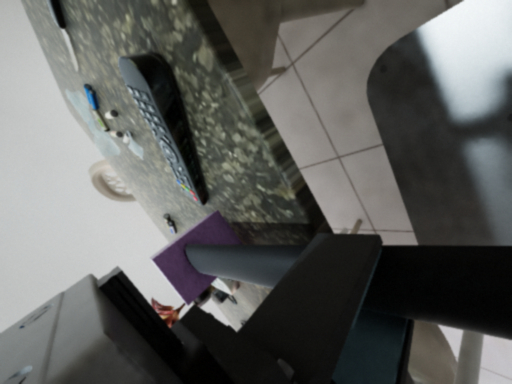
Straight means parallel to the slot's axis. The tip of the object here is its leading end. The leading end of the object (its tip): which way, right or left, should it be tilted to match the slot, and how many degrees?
Right, 15°

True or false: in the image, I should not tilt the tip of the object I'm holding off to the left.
True

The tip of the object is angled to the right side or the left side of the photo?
It is angled to the left side.

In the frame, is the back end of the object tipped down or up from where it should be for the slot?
down

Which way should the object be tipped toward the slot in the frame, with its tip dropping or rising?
dropping

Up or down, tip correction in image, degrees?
Down 2°
